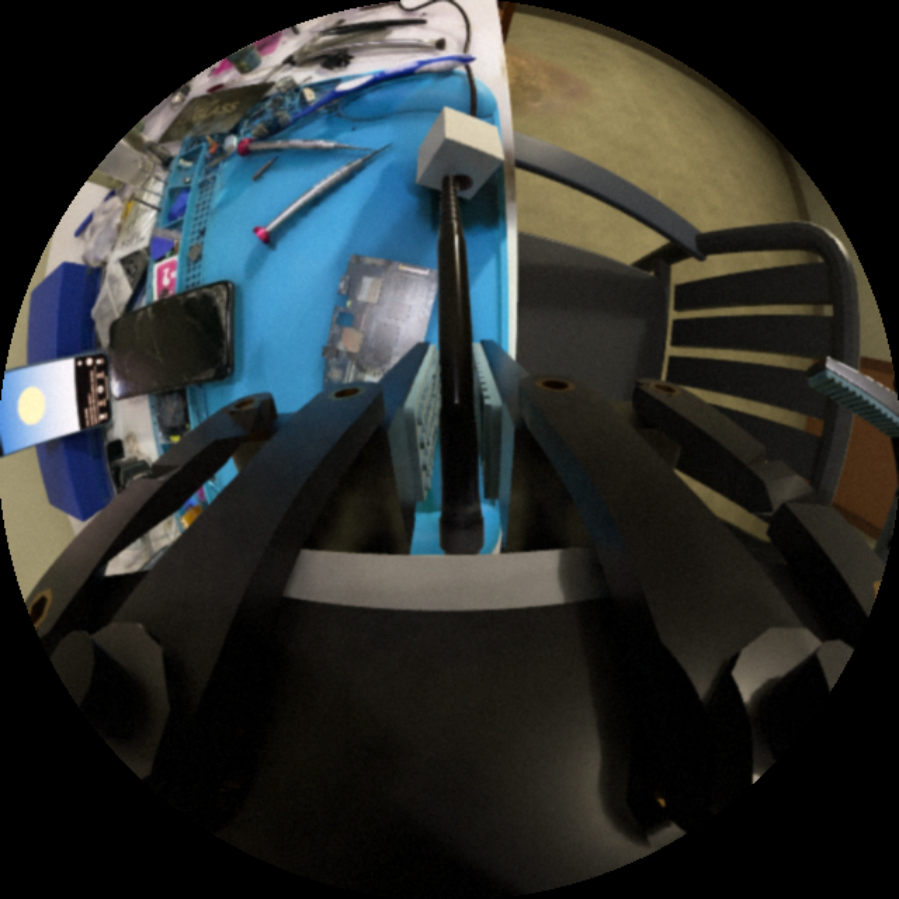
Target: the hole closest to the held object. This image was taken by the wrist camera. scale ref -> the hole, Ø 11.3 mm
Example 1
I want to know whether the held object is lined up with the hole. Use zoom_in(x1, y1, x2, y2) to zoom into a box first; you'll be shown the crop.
zoom_in(370, 110, 520, 260)
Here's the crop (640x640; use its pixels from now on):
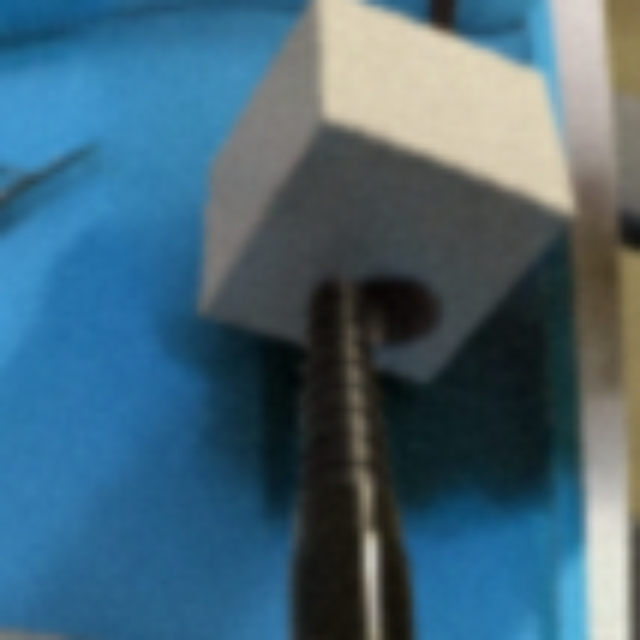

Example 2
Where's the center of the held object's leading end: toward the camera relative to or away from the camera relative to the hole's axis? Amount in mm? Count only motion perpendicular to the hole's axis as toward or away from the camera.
toward, 6.5 mm
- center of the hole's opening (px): [389, 311]
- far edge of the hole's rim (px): [389, 343]
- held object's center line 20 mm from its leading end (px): [341, 407]
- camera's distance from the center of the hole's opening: 17.5 cm
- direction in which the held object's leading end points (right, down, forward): [-0.03, -1.00, -0.03]
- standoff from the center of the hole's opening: 3.5 mm
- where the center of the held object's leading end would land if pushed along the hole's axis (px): [335, 275]
